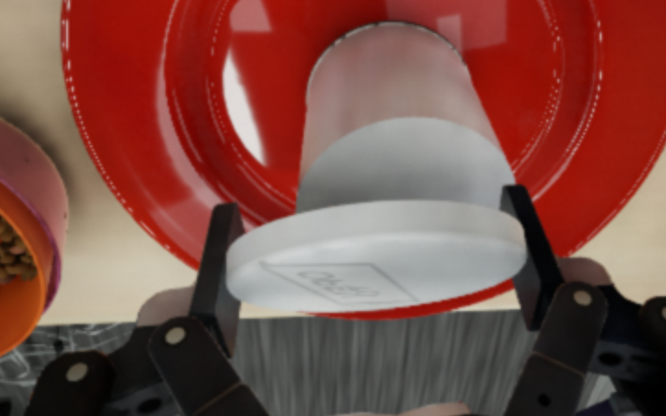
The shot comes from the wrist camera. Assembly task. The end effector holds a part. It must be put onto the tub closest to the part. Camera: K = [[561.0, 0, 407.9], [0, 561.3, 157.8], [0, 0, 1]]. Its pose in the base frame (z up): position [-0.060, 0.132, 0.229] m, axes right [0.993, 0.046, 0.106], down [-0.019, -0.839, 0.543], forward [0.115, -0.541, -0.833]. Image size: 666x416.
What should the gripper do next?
Swing the part's back end 32 degrees to the near side, pivoting on its leading end. Shift the part 10 mm right and 12 mm to the far side. Then slide it straight on.
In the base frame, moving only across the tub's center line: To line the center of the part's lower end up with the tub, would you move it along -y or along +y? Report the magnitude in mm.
-y, 11 mm
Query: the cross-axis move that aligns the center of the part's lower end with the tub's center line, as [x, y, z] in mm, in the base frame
[11.9, -10.5, 0.0]
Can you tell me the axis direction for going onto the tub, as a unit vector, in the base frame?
[0.00, 0.00, -1.00]
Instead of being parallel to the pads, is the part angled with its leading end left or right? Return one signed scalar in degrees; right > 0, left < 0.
0
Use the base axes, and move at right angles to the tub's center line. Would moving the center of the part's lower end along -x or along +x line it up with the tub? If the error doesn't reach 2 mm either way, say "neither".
+x
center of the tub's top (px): [408, 214]
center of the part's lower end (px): [378, 251]
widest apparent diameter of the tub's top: 225 px
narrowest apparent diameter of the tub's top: 174 px
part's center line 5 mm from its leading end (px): [379, 269]
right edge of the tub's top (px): [518, 199]
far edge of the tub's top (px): [417, 292]
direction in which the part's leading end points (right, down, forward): [-0.10, -0.90, 0.42]
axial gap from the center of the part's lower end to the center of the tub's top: 29 mm
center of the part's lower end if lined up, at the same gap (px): [419, 277]
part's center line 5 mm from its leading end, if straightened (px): [379, 264]
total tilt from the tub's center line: 32 degrees
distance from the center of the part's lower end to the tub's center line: 16 mm
